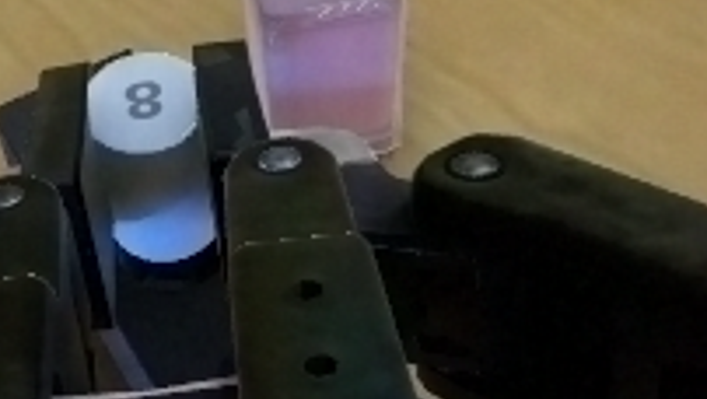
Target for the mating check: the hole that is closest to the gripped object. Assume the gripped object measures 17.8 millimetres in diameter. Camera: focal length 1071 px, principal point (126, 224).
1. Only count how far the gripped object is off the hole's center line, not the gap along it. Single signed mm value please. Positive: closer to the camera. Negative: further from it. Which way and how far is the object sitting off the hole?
3

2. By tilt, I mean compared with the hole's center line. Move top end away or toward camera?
away

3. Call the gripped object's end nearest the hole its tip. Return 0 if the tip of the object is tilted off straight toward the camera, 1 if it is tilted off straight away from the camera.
1

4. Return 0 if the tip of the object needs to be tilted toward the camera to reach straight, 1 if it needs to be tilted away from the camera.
0
